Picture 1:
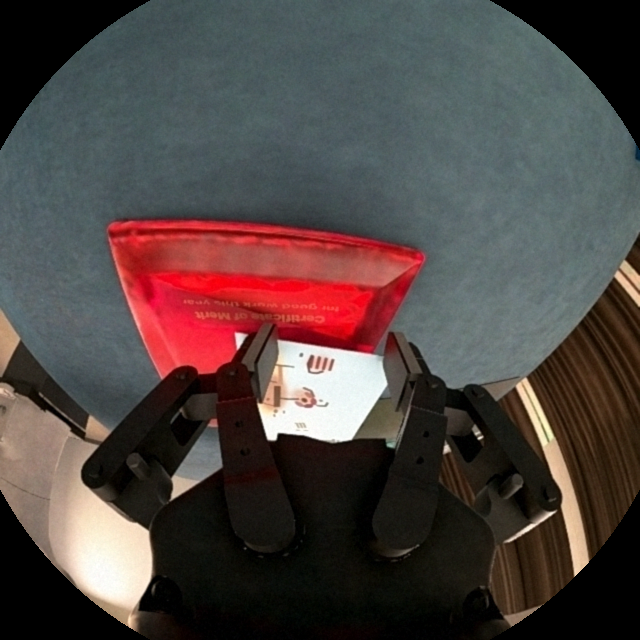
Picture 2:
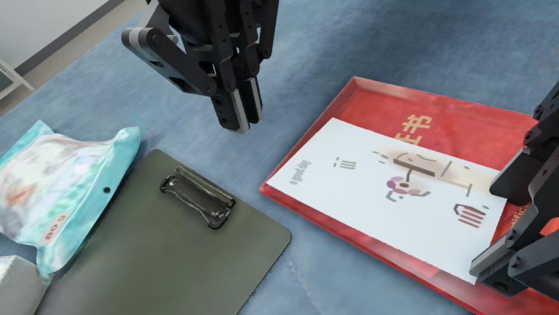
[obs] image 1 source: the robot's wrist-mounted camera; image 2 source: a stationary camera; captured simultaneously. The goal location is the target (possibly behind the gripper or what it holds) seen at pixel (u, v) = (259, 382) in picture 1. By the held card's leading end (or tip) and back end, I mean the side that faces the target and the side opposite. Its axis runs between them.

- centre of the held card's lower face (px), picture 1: [309, 396]
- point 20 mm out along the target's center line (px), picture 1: [259, 407]
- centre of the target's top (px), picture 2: [423, 164]
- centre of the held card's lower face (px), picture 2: [409, 191]
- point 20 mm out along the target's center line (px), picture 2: [422, 147]
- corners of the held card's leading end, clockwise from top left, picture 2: [368, 132], [516, 176], [473, 286], [306, 205]
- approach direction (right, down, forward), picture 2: [0.33, 0.62, 0.72]
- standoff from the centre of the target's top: 15 mm
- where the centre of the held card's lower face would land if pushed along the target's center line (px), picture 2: [410, 202]
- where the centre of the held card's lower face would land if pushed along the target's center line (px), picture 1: [306, 378]

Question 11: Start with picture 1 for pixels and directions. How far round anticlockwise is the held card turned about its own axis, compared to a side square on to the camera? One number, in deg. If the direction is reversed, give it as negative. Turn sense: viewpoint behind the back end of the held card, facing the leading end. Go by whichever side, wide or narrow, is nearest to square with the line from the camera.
-3

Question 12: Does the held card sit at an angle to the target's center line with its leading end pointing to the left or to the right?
right

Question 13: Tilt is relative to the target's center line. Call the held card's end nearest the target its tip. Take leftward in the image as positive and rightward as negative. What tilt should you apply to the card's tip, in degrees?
12°

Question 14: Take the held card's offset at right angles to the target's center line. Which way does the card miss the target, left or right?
right

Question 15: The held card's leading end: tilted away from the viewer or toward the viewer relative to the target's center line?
away

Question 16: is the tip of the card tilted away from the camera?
yes

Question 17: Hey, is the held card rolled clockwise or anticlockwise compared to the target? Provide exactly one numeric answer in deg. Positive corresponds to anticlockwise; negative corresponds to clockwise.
4

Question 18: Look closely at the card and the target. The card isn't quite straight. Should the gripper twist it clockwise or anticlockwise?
clockwise
